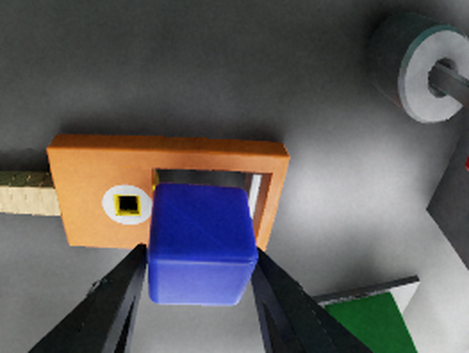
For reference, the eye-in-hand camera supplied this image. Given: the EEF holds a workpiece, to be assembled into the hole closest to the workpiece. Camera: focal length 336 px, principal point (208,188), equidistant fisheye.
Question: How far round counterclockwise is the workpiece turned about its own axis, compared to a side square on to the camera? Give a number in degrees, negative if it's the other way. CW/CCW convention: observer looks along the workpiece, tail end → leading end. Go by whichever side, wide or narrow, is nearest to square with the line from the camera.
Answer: -7
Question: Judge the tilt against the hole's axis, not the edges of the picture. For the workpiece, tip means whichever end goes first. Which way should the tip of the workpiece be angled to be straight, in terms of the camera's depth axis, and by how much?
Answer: Away from the camera, 7°
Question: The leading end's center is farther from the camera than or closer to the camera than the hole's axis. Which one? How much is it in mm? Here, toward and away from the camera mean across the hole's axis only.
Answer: 3 mm closer
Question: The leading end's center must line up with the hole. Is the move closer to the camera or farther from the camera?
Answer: farther
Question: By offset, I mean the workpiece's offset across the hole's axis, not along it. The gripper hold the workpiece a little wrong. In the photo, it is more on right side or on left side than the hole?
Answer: Left side
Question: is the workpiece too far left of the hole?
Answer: yes
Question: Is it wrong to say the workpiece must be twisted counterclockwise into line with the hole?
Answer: No
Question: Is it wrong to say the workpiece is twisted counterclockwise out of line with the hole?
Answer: Yes
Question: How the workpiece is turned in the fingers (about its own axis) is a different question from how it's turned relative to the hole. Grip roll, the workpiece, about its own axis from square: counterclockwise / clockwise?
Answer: clockwise
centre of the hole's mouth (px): (208,208)
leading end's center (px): (197,211)
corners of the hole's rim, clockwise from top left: (151,168), (272,172), (256,241), (153,239)
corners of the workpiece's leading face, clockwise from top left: (156,179), (245,185), (230,238), (155,234)
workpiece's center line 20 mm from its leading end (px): (198,245)
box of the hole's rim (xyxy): [151, 168, 272, 241]
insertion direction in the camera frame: [-0.05, -0.59, 0.80]
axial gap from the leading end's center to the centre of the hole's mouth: 5 mm
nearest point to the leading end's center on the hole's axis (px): (209,215)
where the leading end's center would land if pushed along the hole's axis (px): (196,204)
